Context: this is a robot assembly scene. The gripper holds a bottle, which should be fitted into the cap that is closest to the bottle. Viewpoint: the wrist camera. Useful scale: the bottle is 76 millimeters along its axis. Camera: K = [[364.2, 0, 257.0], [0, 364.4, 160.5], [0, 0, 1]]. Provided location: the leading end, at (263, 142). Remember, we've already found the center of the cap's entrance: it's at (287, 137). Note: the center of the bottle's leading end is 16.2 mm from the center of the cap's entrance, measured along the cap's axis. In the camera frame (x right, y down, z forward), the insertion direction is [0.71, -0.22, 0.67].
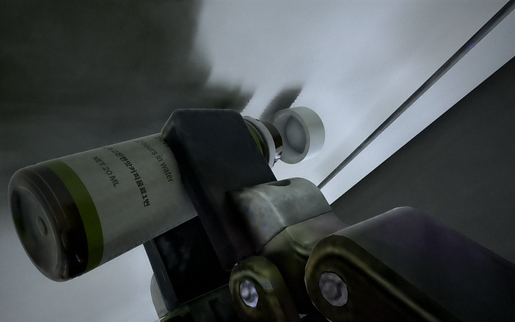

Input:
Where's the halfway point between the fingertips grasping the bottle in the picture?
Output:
(175, 150)
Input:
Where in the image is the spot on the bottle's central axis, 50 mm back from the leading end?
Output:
(146, 186)
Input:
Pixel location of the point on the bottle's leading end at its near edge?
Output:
(282, 137)
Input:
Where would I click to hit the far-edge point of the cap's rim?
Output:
(271, 141)
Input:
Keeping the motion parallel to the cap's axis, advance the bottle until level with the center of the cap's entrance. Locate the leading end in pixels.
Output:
(293, 134)
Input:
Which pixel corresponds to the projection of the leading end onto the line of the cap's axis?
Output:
(257, 145)
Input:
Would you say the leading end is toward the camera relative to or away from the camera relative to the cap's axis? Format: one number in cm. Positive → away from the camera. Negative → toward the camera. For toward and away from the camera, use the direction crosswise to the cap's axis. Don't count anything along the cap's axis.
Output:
-0.3
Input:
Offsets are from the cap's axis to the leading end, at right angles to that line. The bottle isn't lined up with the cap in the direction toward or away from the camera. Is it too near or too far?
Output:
Too near
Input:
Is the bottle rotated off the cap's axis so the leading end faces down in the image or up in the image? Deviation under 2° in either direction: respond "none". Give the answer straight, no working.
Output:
Up
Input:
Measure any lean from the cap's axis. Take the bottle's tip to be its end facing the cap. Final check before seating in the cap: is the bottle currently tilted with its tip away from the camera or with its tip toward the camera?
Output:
It is tilted with its tip 8.5° away from the camera.
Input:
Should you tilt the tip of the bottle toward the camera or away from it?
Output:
toward
